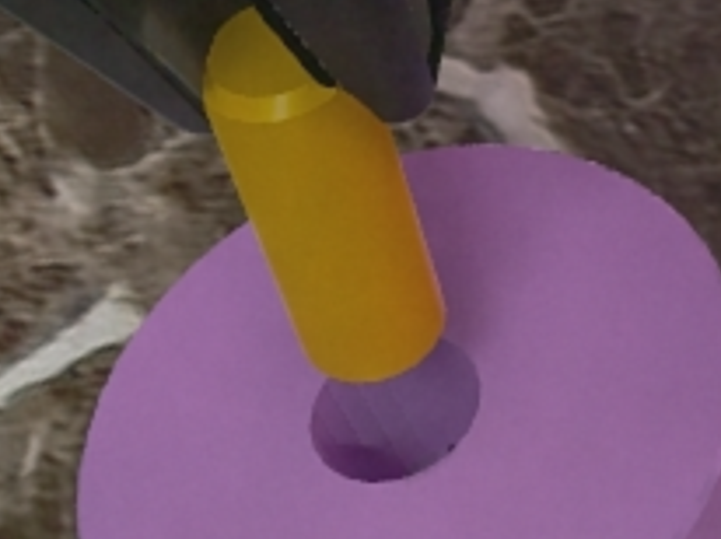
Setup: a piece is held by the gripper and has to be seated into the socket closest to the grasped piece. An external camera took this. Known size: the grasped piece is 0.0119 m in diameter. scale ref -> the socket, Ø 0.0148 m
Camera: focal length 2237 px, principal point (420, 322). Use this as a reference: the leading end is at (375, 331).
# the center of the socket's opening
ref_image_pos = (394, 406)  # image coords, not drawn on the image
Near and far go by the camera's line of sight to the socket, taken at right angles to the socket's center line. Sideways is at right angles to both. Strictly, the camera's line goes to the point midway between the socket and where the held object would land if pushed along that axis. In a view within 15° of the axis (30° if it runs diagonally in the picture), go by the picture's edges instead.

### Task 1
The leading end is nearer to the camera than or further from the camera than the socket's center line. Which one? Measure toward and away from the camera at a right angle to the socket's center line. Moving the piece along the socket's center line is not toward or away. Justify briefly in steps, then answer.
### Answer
Leading end at (375, 331), socket at (394, 406)
Gap along the axis ≈ 7.9 mm
Pushed straight in, it lands at (407, 387)
Its miss has a component of 9.7 px further from the camera
Scale that way ≈ 9.16 px/mm
Offset = 9.7 / 9.16 = 1.1 mm
Answer: further
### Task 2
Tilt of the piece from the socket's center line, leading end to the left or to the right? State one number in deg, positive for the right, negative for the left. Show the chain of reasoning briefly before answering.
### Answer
Leading end at (375, 331)
30 mm back along its center line: (280, 67)
If it were straight, that would be at (231, 76)
The difference has a component of 47.6 px to the right
At about 14.35 px/mm, that's 47.6 / 14.35 = 3.3 mm
Its back end leans asin(3.3 / 30) = 6° that way, so its leading end points to the left
Answer: -6
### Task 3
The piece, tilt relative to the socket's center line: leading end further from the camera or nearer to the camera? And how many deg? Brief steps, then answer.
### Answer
If it were straight, the piece would be seen about 43° from end-on
It's seen about 41° from end-on
Its back end leans 43 - 41 = 2° nearer to the camera, so its leading end points further from the camera
Answer: further, 2°
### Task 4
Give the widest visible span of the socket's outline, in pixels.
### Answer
180 px
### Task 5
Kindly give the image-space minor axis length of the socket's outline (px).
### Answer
135 px
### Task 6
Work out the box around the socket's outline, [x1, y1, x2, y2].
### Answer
[310, 333, 480, 482]
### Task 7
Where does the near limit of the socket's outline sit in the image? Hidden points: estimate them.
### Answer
(429, 468)
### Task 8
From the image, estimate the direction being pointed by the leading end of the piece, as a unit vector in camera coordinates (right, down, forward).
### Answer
[0.20, 0.61, 0.76]
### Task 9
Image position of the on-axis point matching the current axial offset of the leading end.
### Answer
(361, 350)
